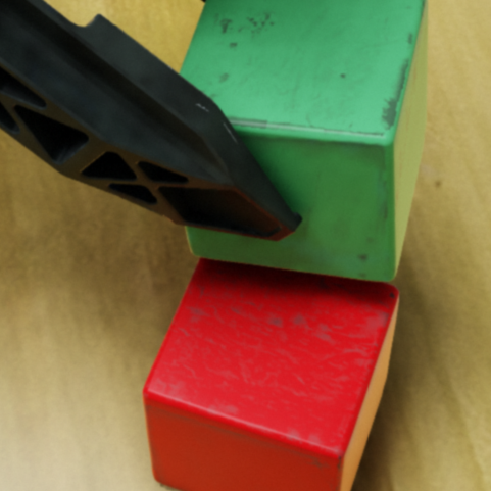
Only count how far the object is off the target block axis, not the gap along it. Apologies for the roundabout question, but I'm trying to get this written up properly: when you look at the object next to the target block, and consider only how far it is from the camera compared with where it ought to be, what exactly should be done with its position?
Move it closer to the camera

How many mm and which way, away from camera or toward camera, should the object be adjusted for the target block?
28.6 mm toward the camera.

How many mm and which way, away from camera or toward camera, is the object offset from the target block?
28.6 mm away from the camera.

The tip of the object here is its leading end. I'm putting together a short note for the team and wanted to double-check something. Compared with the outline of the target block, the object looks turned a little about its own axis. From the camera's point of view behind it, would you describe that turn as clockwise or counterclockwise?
Counterclockwise

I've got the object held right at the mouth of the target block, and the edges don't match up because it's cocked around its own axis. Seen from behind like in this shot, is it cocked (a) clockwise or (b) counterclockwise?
b

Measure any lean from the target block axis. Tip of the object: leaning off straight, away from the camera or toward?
Toward

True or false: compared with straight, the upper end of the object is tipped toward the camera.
False

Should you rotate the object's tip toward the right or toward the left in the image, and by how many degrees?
Toward the left, 5.1°

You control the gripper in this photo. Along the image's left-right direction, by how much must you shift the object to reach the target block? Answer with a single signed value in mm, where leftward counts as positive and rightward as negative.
+6.4 mm

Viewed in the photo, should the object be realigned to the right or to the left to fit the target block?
Left

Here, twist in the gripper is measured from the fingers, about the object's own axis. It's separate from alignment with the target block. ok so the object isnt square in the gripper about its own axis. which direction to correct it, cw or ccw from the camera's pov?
cw

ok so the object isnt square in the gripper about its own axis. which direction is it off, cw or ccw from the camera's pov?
ccw
